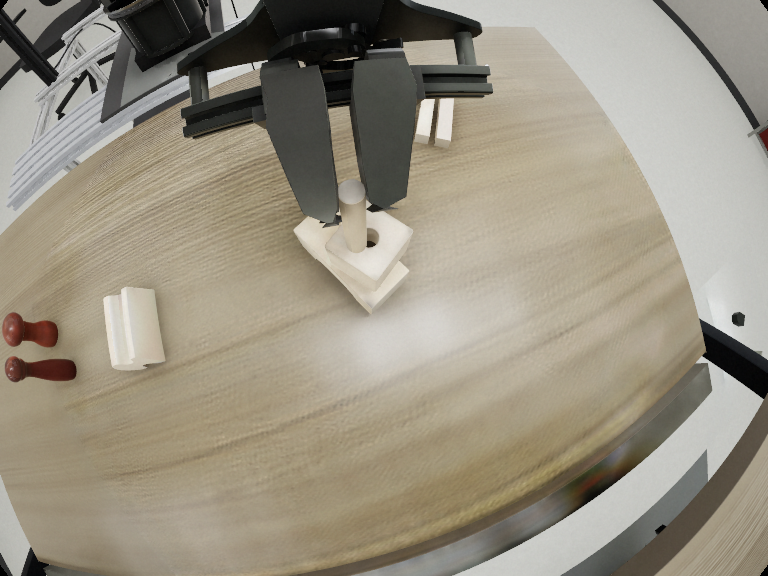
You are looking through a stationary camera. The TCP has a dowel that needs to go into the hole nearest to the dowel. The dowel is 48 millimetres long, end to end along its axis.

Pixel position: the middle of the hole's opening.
(368, 237)
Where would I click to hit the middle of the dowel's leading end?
(356, 243)
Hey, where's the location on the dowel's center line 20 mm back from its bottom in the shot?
(354, 225)
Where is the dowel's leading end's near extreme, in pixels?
(357, 253)
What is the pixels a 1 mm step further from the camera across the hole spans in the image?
2.1
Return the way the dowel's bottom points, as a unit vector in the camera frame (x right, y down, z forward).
[-0.04, 0.22, 0.97]
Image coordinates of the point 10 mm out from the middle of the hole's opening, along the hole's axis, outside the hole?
(368, 229)
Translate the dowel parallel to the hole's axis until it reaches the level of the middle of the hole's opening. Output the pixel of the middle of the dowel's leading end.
(356, 244)
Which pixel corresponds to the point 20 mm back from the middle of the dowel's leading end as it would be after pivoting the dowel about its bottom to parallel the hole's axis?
(354, 227)
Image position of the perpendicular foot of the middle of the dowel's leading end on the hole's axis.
(368, 237)
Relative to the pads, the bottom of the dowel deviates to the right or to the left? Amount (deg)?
0°
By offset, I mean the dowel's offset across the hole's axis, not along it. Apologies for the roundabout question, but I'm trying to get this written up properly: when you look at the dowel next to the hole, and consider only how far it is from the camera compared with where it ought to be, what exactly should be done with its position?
Move it farther from the camera
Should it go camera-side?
No.
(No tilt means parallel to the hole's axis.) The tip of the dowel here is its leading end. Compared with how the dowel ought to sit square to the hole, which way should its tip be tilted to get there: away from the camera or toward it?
Away from the camera
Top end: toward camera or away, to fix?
toward
